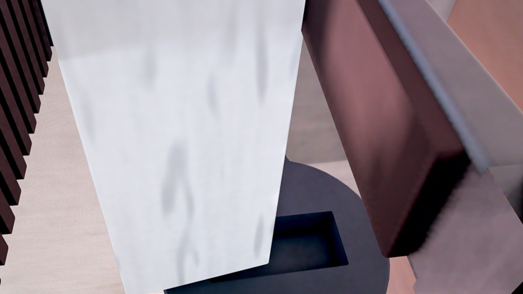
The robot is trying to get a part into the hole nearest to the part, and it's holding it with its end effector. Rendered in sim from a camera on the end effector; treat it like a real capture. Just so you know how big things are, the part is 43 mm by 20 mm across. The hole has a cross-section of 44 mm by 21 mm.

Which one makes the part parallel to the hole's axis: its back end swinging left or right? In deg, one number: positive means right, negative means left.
0

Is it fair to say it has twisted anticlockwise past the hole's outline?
Yes

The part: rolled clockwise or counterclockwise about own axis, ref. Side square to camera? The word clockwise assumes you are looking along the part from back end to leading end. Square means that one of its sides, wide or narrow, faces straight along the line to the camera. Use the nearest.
counterclockwise

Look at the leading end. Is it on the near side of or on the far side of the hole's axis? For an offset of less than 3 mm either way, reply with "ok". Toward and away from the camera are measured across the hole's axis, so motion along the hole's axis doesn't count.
near side

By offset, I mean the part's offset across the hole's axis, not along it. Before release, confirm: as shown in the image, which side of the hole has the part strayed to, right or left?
Left

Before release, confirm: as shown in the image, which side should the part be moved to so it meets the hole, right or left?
Right
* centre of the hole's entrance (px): (275, 244)
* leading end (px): (193, 252)
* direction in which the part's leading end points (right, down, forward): [-0.09, 0.69, 0.72]
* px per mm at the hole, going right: 3.1
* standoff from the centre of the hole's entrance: 1 mm
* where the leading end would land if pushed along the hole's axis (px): (194, 253)
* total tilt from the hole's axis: 1°
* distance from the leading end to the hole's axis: 26 mm
